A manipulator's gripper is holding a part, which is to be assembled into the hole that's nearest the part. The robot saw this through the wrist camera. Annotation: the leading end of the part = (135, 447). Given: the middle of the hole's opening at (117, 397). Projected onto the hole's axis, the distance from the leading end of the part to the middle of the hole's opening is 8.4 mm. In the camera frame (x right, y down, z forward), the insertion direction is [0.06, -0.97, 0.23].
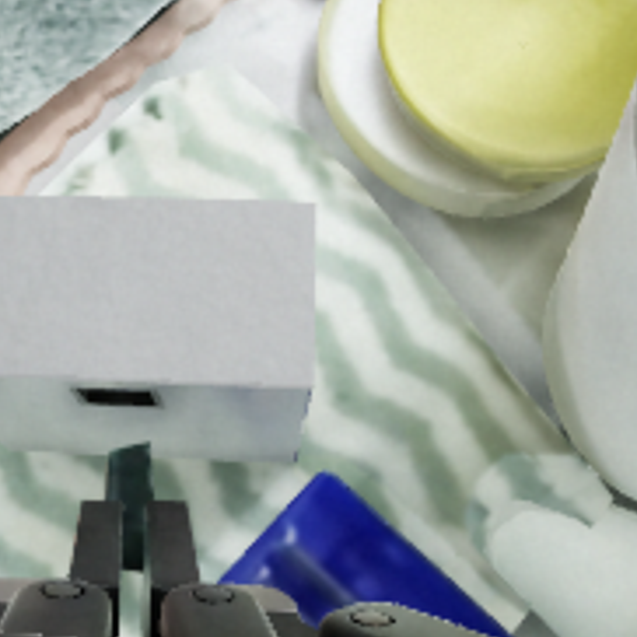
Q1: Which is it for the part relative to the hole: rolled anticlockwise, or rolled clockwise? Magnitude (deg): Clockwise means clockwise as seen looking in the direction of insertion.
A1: Unclear from this view: somewhere between 42° clockwise and 9° clockwise. I'd look again from closer, or from another side.
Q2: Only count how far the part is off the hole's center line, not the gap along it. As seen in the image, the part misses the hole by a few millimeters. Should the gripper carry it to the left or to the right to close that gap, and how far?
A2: To the left, 4 mm
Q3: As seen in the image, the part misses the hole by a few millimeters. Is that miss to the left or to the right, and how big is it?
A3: To the right, 4 mm
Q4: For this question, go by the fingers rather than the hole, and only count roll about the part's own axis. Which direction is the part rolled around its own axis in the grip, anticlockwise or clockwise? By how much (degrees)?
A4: Unclear from this view: probably between 20° clockwise and 13° anticlockwise. A closer look or another angle would help.
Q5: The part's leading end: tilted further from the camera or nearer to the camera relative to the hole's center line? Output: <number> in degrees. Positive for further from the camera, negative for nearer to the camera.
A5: 14
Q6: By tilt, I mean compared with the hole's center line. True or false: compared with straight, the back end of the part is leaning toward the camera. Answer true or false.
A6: true
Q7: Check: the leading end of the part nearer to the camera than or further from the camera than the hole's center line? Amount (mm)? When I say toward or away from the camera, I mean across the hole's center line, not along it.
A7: Unclear from this view: somewhere between 5 mm nearer and 5 mm further. A closer look or another angle would help.
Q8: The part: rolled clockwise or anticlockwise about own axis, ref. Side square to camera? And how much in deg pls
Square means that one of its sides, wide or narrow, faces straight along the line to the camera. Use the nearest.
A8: Can't tell exactly from this view: probably between 23° clockwise and 10° anticlockwise. I'd look again from closer, or from another side.
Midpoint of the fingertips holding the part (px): (130, 566)
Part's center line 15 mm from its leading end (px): (128, 531)
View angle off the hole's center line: 76°
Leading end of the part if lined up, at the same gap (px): (113, 446)
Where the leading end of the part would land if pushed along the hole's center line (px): (138, 398)
